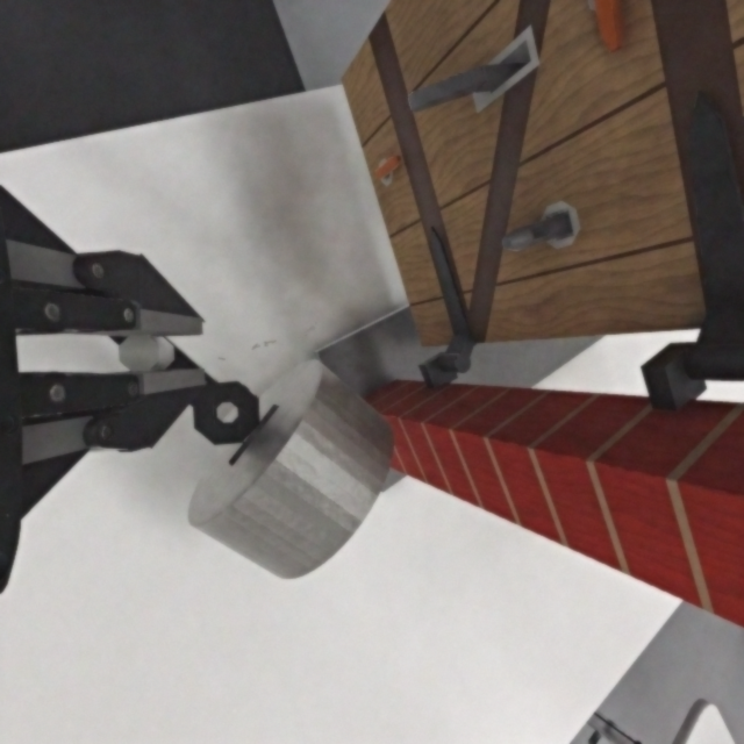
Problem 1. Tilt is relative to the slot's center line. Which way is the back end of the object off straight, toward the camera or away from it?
Away from the camera, by 10°.
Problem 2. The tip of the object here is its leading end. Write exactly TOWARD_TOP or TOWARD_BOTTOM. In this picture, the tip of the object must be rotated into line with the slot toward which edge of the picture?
TOWARD_TOP
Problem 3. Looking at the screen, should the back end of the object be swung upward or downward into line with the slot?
downward
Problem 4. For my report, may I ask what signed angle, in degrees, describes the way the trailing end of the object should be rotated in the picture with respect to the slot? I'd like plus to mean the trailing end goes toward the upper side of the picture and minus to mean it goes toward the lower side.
-4°
